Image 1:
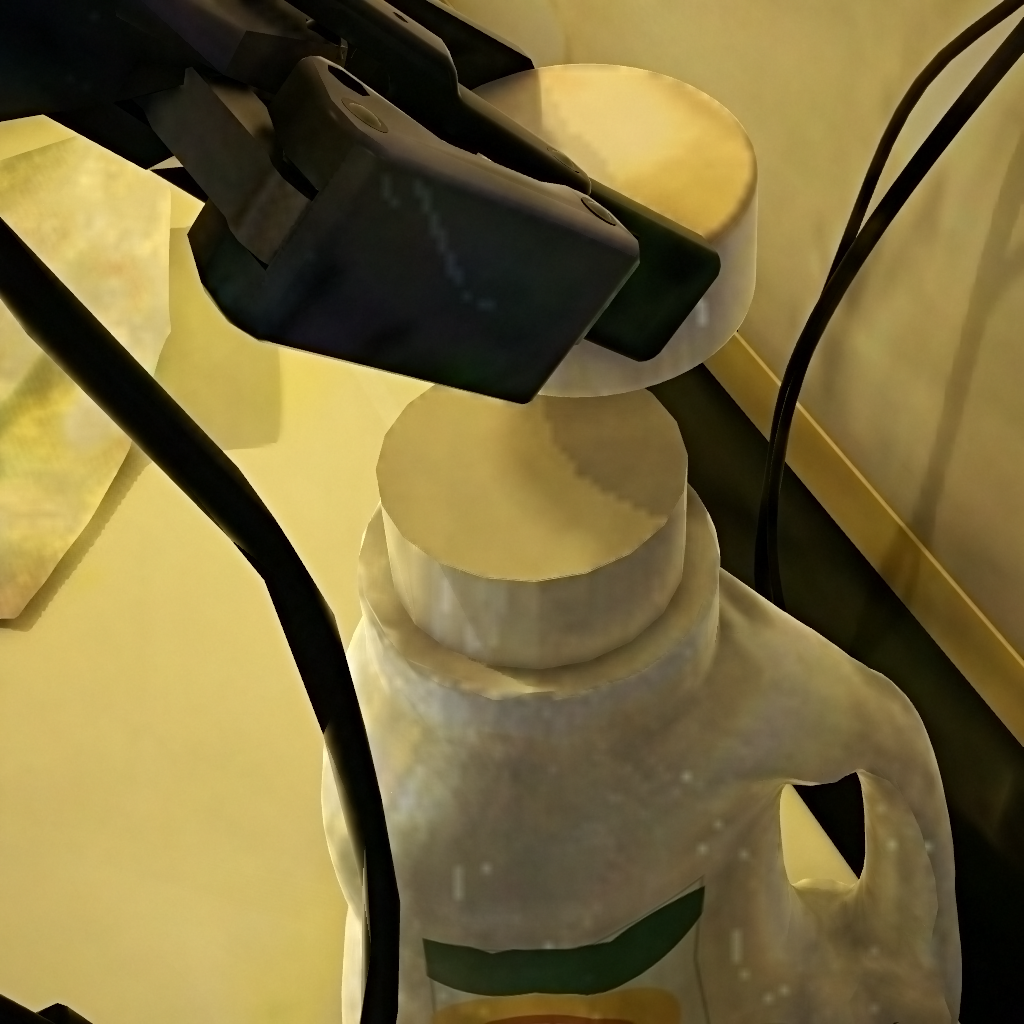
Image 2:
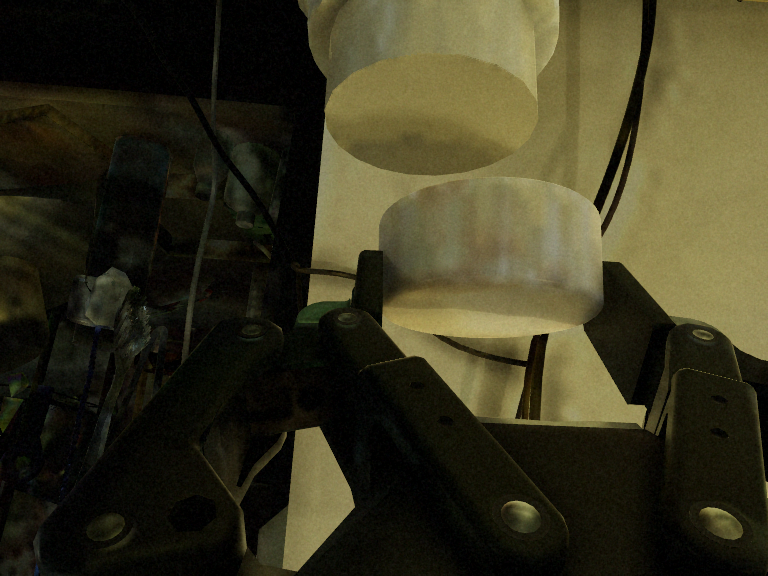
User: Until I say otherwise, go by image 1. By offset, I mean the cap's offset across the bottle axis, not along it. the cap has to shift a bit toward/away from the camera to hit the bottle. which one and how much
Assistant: toward, 26 mm
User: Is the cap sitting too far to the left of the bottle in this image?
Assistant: No
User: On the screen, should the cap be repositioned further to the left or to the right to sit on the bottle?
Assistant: It should be repositioned further to the left.
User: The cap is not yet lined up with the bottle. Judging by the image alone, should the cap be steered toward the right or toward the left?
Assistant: Toward the left
